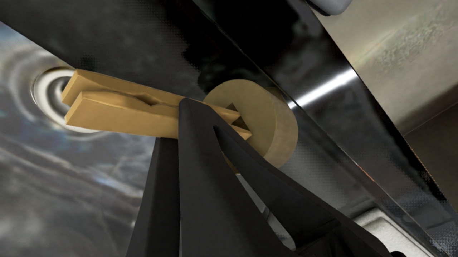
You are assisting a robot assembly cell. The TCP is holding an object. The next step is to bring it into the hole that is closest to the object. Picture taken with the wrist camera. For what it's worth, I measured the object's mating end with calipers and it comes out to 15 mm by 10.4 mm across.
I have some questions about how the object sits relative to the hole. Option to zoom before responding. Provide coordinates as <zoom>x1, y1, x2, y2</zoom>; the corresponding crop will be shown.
<zoom>180, 90, 290, 200</zoom>
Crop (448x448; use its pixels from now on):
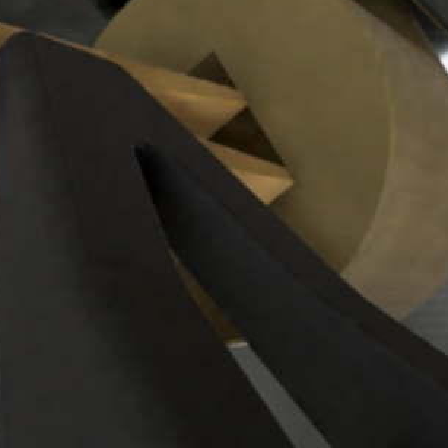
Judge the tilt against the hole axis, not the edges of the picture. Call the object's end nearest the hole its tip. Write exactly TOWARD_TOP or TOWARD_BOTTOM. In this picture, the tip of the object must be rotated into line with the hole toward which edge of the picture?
TOWARD_BOTTOM
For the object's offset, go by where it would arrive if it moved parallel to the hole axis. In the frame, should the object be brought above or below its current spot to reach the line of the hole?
Above
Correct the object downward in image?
No
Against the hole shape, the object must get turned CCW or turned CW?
CCW
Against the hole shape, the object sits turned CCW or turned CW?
CW
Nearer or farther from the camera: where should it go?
farther
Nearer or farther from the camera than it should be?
nearer
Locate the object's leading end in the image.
[237, 159]
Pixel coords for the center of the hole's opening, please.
[205, 145]
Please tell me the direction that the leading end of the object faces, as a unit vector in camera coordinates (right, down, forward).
[0.57, 0.11, 0.81]
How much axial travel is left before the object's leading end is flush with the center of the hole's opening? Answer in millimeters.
1.3 mm
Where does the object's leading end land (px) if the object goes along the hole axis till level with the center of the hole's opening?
[242, 160]
